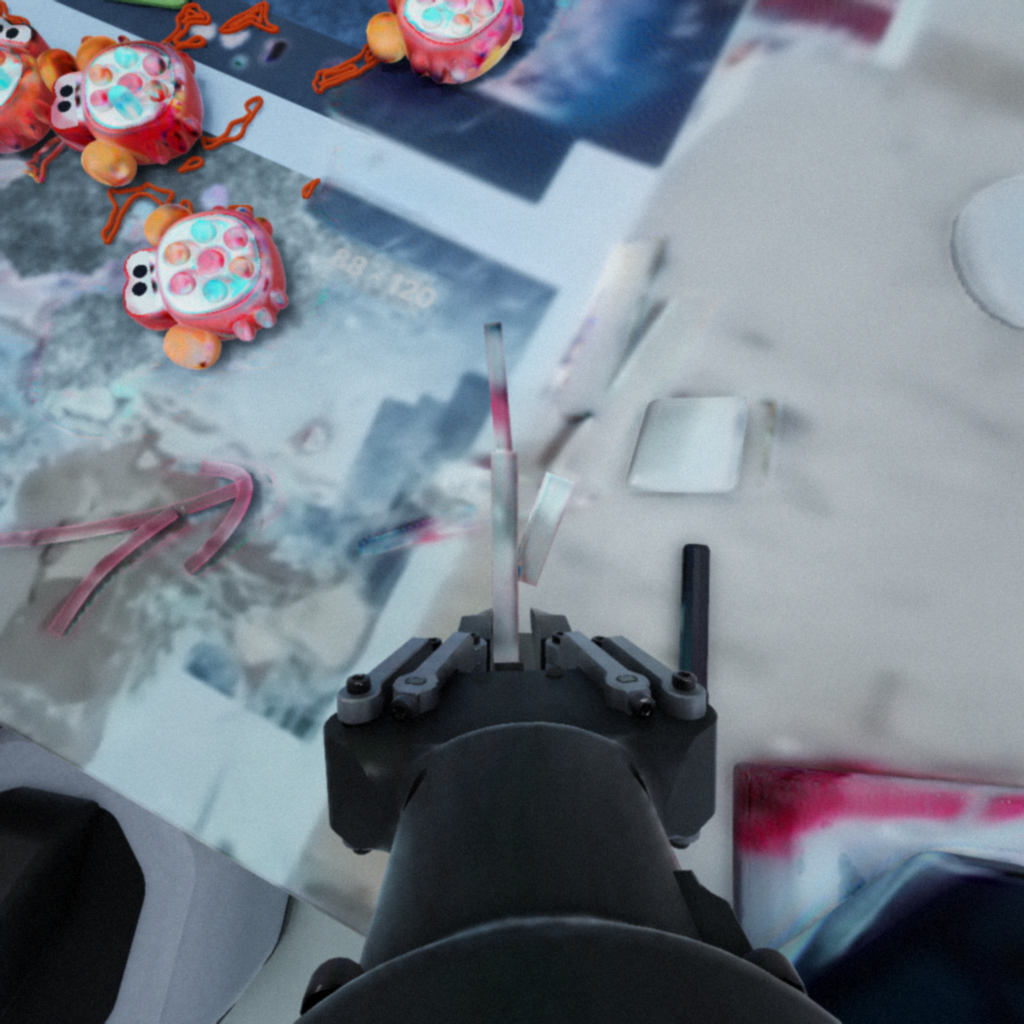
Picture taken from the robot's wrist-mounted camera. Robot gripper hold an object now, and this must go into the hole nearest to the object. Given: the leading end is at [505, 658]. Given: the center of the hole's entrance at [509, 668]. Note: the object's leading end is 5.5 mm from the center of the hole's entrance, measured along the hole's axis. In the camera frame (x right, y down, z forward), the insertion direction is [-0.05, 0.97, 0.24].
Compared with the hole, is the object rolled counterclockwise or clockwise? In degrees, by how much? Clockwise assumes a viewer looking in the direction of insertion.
counterclockwise, 1°
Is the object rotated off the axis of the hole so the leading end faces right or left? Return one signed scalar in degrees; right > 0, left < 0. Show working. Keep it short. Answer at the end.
Leading end at [505, 658]
50 mm back along its center line: [502, 550]
If it were straight, that would be at [510, 553]
The difference has a component of 8.3 px left
At about 2.34 px/mm, that's 8.3 / 2.34 = 3.5 mm
Its tail end leans asin(3.5 / 50) = 4° that way, so its leading end points right
So: 4
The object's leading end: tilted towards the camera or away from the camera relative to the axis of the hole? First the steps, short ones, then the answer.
If it were straight, the object would be seen about 59° from end-on
It's seen about 63° from end-on
Its tail end leans 63 - 59 = 4° away from the camera, so its leading end points towards the camera
So: towards
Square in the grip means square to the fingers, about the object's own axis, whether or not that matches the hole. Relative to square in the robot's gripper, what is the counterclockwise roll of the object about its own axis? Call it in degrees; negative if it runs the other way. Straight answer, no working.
3
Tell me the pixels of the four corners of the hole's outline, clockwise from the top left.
[494, 662], [523, 663], [524, 675], [494, 674]
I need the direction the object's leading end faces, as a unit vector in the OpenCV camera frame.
[0.02, 0.98, 0.18]
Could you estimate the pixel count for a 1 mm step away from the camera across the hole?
1.2
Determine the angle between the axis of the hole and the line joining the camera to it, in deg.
58°
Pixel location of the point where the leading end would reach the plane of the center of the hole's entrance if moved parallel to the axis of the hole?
[505, 669]
